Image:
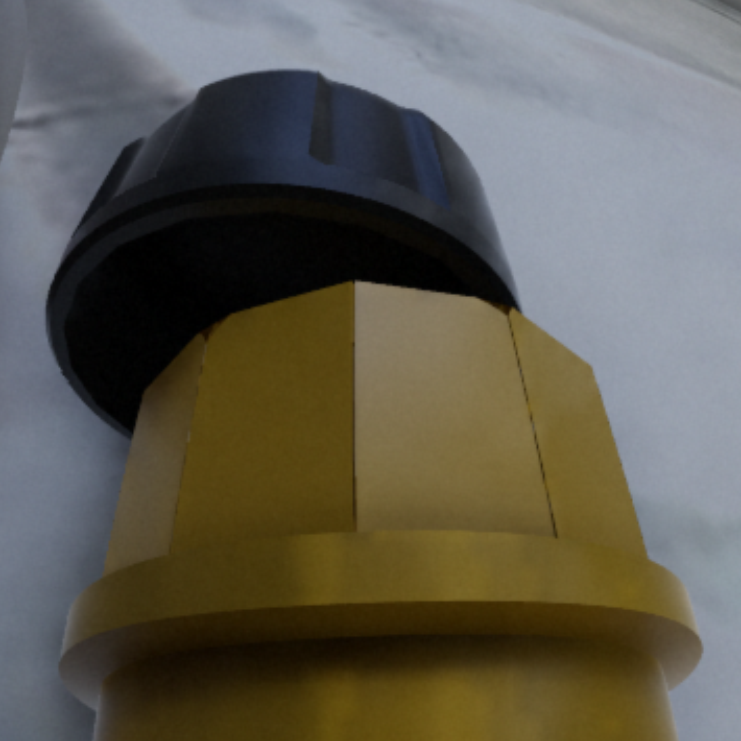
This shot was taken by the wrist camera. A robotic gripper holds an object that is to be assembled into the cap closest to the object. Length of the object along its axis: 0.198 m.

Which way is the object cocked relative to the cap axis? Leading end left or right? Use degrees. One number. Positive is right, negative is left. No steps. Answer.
0
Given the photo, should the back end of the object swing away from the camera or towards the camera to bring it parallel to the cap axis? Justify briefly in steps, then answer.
Leading end at [373, 458]
20 mm back along its center line: [380, 651]
If it were straight, that would be at [376, 658]
The difference has a component of 5.7 px towards the camera
At about 2.53 px/mm, that's 5.7 / 2.53 = 2.3 mm
Its back end leans asin(2.3 / 20) = 7° that way, so its leading end points away from the camera
=> Away
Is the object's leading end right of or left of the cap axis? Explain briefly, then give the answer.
Leading end at [373, 458], cap at [282, 380]
Gap along the axis ≈ 9.3 mm
Pushed straight in, it lands at [372, 381]
Its miss has a component of 90.5 px right
Scale that way ≈ 9.44 px/mm
Offset = 90.5 / 9.44 = 9.6 mm
=> Right
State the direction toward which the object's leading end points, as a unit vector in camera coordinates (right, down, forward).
[-0.05, -0.66, 0.75]
